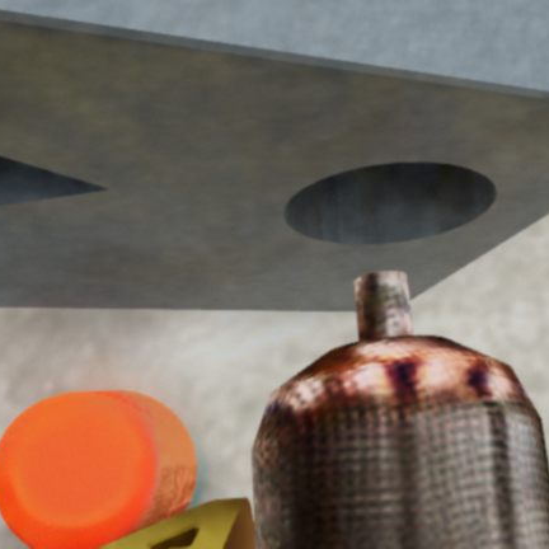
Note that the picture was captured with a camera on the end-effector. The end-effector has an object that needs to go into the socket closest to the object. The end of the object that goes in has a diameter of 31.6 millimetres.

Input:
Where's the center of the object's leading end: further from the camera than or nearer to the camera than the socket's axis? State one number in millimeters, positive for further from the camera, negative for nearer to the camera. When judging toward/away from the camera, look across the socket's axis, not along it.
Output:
-18.7
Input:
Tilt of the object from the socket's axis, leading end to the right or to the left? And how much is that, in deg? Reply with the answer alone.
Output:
0.7° right
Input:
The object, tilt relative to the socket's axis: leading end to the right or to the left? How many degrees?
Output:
0.7° right
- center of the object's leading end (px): (380, 278)
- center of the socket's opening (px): (389, 209)
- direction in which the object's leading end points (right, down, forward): [-0.07, -0.96, 0.29]
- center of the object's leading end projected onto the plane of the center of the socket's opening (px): (369, 159)
